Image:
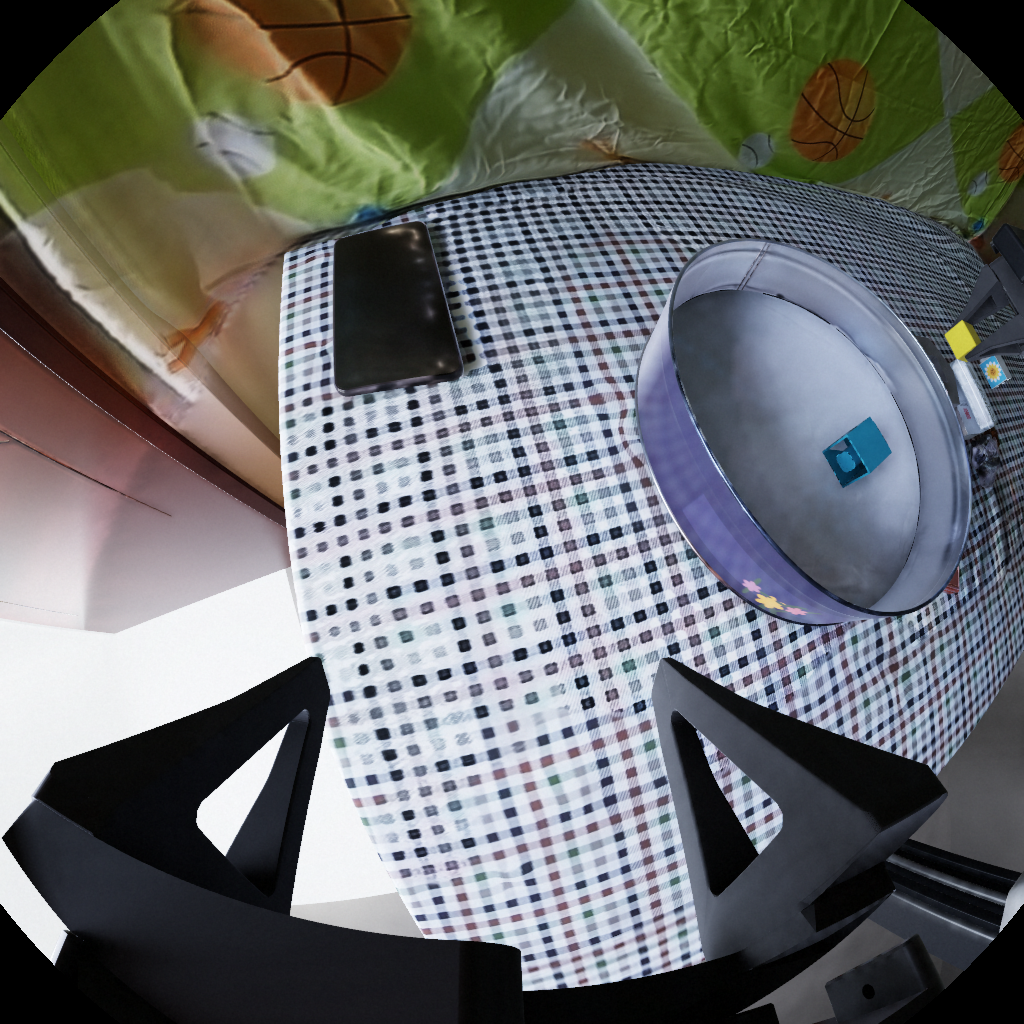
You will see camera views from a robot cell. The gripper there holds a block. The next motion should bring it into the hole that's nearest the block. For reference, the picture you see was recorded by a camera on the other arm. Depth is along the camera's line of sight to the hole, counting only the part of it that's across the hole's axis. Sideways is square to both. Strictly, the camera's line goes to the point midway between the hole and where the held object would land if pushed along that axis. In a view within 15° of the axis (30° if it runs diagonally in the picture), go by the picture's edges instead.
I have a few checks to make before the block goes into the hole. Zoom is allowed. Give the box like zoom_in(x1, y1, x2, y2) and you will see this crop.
zoom_in(900, 300, 1000, 400)
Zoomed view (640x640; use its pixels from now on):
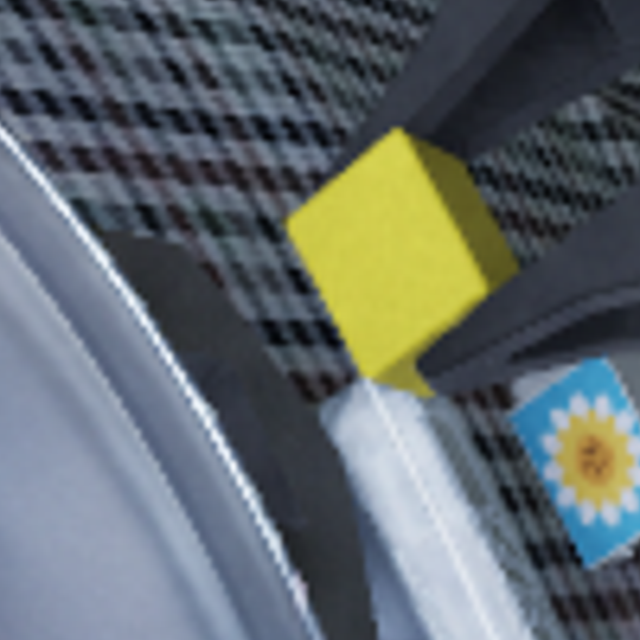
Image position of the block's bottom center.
[355, 313]
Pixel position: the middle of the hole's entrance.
[228, 437]
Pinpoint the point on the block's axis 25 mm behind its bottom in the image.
[465, 227]
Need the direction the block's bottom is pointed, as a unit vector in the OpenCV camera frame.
[-0.10, 0.29, 0.95]
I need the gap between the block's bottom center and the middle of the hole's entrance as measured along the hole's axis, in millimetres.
33 mm
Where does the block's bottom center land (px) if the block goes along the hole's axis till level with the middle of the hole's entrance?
[220, 419]
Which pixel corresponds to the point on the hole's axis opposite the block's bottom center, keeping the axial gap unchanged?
[364, 331]
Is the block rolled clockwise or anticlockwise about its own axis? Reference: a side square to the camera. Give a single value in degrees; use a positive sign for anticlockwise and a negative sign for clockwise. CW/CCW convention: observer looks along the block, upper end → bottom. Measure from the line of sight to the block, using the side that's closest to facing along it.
-19
